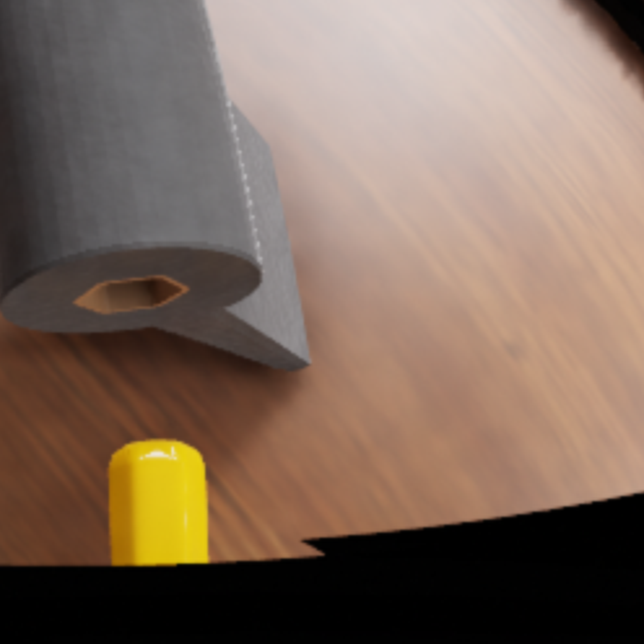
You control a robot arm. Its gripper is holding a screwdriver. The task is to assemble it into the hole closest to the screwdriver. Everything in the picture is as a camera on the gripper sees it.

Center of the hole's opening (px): x=131, y=295
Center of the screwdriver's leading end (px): x=155, y=442
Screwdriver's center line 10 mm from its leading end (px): x=159, y=536
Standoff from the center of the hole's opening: 17.4 mm
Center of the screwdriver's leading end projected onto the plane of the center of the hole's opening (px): x=133, y=287
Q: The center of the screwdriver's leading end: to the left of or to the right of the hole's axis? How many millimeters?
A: Right, 0.3 mm
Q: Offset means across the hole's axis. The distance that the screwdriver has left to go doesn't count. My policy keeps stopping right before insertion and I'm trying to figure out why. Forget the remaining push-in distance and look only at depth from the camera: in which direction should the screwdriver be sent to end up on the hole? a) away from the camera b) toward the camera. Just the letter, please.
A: a
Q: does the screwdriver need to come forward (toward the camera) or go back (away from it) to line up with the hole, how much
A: back, 2.6 mm
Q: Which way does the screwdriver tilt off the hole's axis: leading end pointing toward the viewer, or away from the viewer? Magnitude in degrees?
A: Away, 3.4°
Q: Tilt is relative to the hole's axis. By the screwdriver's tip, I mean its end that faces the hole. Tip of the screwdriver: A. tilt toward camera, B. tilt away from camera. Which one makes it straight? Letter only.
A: A
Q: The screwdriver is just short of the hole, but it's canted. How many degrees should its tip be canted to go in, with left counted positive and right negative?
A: +5.5°
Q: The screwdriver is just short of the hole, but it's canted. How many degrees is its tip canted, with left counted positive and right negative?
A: -5.5°
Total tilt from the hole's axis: 6.5°
